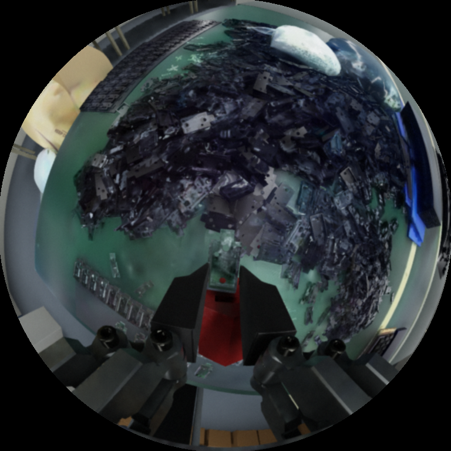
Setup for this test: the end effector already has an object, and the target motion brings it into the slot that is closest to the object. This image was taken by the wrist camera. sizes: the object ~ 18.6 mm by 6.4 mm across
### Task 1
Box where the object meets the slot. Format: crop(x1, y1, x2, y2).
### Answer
crop(150, 200, 270, 320)
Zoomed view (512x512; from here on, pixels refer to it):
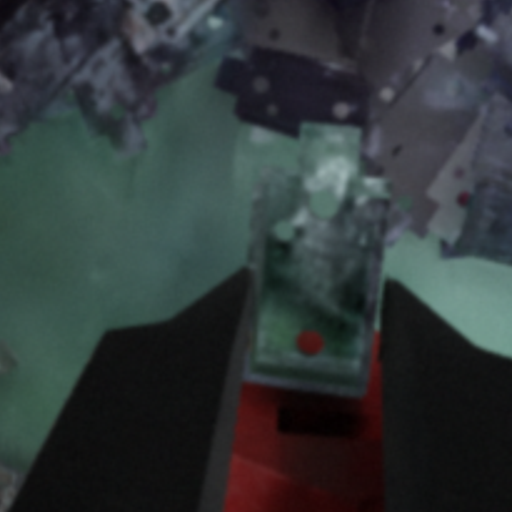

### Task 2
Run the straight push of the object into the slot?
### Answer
Not yet. Turn the object 9 degrees counterclockwise, as seen from its back end. Shift the object 0.7 cm right and 0.4 cm to the near side. Then guide it straight in.

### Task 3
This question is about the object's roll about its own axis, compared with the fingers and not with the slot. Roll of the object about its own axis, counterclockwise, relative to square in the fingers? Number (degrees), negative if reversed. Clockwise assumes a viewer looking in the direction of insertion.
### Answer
-8

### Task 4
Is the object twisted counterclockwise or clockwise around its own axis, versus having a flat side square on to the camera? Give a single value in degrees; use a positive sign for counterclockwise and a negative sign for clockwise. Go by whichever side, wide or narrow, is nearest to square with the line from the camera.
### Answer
-6

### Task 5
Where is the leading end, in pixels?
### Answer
(304, 381)

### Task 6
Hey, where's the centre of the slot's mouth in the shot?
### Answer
(347, 425)

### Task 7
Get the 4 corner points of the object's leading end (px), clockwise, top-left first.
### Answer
(247, 364), (368, 381), (366, 399), (237, 380)

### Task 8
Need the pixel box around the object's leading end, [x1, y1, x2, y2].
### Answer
[237, 364, 368, 399]

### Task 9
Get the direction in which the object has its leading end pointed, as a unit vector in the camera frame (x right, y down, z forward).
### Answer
[-0.10, 1.00, 0.02]

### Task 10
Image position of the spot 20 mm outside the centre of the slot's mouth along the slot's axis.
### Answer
(364, 296)

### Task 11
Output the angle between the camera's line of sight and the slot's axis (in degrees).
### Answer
63

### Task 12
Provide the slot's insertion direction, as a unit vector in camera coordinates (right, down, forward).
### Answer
[-0.11, 0.99, 0.01]

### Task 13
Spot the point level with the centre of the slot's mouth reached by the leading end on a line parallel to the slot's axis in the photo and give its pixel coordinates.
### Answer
(301, 409)
